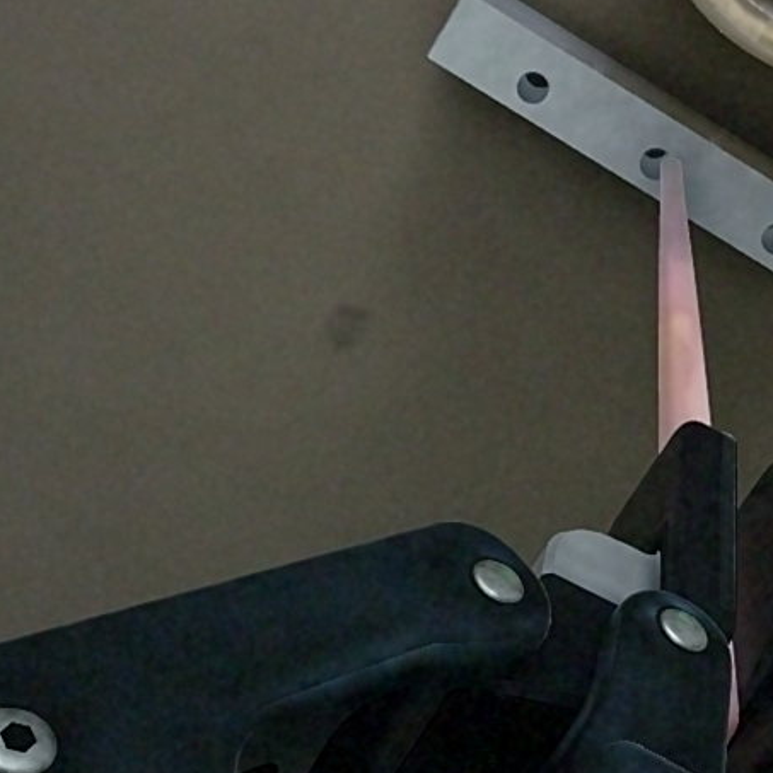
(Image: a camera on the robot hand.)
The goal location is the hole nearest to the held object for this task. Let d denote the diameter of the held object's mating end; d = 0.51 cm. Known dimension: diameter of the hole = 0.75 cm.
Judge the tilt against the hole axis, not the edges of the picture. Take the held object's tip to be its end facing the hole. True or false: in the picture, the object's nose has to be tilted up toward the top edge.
False
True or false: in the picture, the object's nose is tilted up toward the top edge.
True
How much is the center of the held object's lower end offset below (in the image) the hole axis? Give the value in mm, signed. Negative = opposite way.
0
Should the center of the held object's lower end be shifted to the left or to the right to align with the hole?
left
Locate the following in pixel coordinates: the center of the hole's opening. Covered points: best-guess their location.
(655, 164)
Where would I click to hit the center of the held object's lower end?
(670, 164)
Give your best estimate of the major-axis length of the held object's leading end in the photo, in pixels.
20
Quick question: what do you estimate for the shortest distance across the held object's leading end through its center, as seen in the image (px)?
19
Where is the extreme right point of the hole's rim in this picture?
(672, 164)
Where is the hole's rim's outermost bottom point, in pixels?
(655, 180)
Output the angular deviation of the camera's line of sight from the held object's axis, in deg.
14
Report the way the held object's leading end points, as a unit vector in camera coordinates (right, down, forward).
[0.05, -0.26, 0.96]
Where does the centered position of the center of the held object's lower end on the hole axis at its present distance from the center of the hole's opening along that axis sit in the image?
(655, 165)
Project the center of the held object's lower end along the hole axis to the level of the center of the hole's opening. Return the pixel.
(670, 163)
